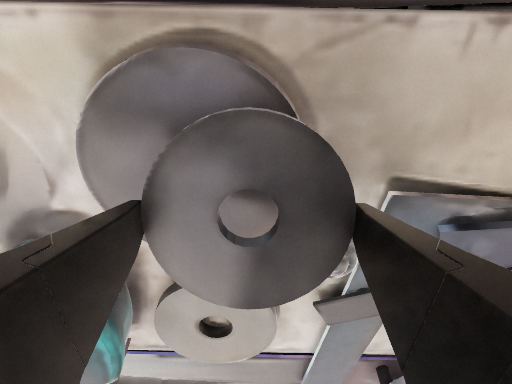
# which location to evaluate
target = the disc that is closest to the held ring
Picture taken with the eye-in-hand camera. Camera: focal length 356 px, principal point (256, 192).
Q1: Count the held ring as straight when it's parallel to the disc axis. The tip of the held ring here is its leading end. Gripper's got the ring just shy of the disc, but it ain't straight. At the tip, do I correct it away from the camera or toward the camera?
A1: Toward
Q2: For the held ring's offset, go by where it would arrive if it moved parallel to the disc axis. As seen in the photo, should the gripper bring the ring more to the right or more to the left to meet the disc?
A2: It should bring it more to the left.
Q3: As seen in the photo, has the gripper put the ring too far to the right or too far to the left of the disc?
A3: It has put it too far to the right.
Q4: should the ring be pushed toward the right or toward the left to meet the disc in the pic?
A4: toward the left
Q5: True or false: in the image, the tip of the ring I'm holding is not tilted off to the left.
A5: True
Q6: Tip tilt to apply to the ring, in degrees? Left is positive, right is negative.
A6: +3°
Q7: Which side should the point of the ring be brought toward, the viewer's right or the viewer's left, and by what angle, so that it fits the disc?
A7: The viewer's left, 3°
